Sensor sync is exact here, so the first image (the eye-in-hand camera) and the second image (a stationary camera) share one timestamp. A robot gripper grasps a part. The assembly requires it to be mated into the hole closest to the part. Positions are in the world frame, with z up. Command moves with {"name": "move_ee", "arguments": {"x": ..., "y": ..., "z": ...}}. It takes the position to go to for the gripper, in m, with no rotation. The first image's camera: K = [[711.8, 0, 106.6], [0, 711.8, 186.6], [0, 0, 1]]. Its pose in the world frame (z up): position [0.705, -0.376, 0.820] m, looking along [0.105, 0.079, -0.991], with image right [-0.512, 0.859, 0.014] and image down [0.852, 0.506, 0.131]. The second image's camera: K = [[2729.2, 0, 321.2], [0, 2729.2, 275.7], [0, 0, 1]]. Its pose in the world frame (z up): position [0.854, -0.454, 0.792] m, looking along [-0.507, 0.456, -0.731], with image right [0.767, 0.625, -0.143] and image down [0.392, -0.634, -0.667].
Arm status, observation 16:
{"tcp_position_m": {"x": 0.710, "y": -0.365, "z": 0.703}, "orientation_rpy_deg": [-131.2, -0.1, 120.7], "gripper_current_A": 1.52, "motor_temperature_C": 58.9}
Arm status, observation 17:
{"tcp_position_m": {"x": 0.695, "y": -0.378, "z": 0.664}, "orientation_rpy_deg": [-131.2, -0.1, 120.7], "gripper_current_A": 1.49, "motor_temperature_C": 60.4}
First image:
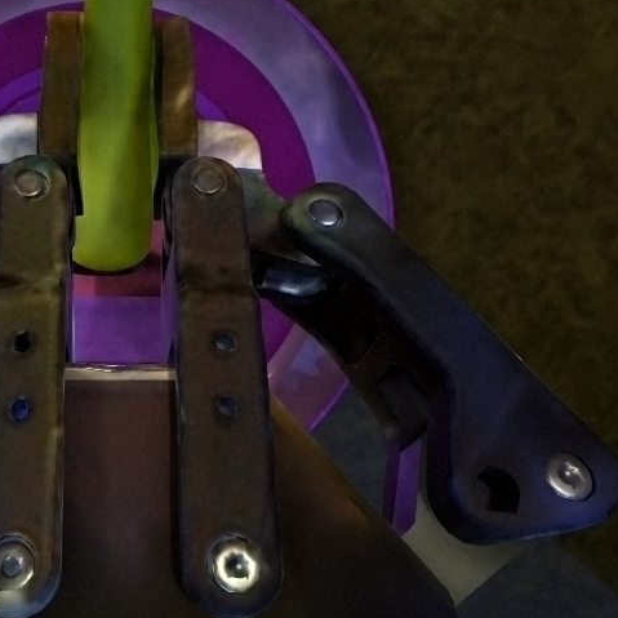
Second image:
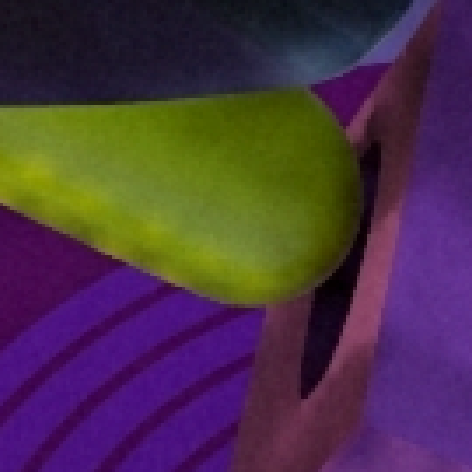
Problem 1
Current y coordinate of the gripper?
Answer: -0.378
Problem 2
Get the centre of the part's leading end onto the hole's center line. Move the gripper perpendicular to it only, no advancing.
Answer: {"name": "move_ee", "arguments": {"x": 0.695, "y": -0.380, "z": 0.662}}
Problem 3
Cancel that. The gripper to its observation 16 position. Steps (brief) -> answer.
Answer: Now at {"x": 0.695, "y": -0.378, "z": 0.664}
Move by {"x": 0.015, "y": 0.013, "z": 0.039}
x: 0.695 + 0.015 = 0.710
y: -0.378 + 0.013 = -0.365
z: 0.664 + 0.039 = 0.703
So: {"name": "move_ee", "arguments": {"x": 0.710, "y": -0.365, "z": 0.703}}
